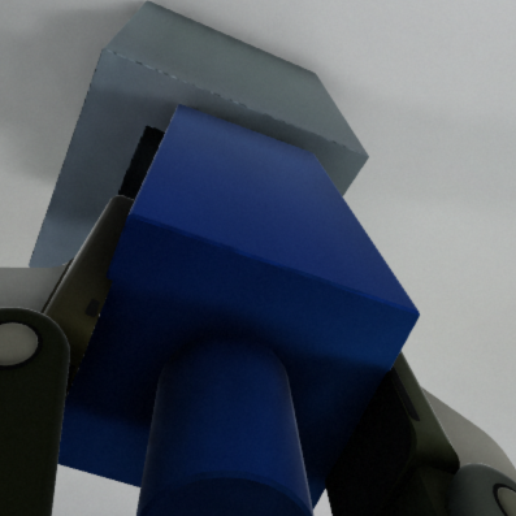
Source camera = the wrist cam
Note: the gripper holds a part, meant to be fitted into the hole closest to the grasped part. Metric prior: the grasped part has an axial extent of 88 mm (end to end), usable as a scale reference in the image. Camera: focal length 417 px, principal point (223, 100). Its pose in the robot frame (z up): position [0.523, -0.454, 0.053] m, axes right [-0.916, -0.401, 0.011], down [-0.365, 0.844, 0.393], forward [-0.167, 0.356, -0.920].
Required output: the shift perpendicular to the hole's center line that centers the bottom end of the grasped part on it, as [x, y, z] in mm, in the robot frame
[3.8, 16.8, 0.0]
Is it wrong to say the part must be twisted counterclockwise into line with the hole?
Yes
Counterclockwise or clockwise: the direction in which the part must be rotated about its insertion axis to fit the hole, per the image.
clockwise
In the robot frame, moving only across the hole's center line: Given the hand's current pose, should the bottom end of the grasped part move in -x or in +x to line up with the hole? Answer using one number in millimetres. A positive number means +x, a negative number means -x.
+4
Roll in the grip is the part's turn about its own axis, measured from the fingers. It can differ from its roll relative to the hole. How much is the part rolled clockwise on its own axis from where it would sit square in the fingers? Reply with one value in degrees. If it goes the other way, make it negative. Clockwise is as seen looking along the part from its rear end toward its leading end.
-1
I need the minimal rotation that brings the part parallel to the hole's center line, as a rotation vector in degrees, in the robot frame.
[-10, -5, 0]
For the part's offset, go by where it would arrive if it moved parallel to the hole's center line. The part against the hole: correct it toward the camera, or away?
away
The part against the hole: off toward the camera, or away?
toward the camera
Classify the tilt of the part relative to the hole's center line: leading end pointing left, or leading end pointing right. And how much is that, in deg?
Right, 1 degree
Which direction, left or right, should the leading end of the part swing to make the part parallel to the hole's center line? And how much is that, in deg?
Left, 1 degree
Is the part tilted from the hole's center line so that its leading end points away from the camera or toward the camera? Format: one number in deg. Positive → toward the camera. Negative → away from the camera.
-11
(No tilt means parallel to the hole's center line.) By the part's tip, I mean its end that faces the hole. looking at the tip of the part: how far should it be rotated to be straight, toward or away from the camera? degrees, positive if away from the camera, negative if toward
-11°
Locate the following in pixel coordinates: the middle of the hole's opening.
(191, 213)
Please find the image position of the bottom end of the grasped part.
(221, 192)
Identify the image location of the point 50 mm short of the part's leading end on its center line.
(222, 300)
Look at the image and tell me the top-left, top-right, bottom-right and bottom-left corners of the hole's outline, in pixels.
(146, 125), (292, 180), (228, 286), (97, 244)
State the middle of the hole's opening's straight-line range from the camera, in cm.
14.8 cm
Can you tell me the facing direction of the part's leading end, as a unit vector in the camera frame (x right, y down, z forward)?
[-0.01, -0.21, 0.98]
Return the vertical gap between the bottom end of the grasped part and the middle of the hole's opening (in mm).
7 mm
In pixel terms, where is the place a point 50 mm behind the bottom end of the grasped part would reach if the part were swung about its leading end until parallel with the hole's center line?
(222, 339)
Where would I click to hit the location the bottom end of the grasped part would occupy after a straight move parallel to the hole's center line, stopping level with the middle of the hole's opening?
(221, 178)
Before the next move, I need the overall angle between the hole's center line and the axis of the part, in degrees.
11 degrees
